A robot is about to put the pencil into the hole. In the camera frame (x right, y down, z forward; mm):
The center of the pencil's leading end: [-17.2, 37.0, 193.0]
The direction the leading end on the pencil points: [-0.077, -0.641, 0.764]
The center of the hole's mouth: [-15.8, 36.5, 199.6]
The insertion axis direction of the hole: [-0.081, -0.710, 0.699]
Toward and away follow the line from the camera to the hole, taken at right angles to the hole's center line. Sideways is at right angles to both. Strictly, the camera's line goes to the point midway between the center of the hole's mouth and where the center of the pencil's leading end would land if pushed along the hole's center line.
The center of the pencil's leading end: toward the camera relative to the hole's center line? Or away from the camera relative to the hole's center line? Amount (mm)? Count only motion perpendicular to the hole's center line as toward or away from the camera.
4 mm toward
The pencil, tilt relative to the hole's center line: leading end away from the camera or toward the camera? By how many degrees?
5.4 degrees away
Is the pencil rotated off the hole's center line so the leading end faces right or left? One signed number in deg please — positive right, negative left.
0.5
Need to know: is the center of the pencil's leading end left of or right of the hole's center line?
Left
